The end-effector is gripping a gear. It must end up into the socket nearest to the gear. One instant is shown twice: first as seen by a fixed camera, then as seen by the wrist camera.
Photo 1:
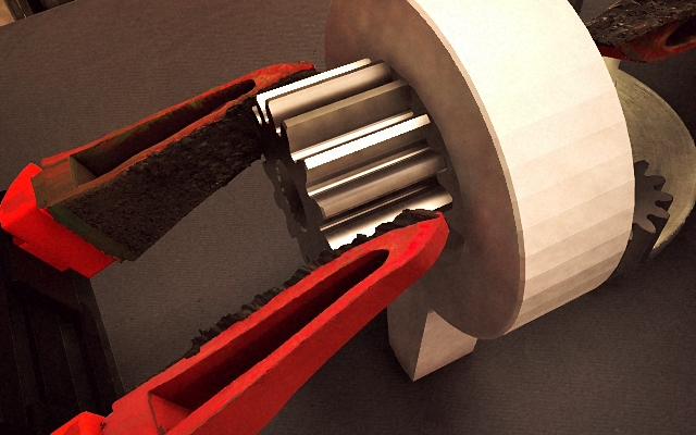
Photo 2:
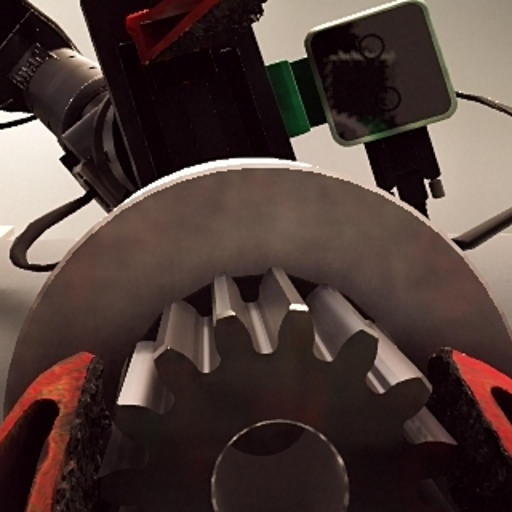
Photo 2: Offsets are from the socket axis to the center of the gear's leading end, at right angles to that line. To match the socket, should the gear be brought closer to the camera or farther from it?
Farther
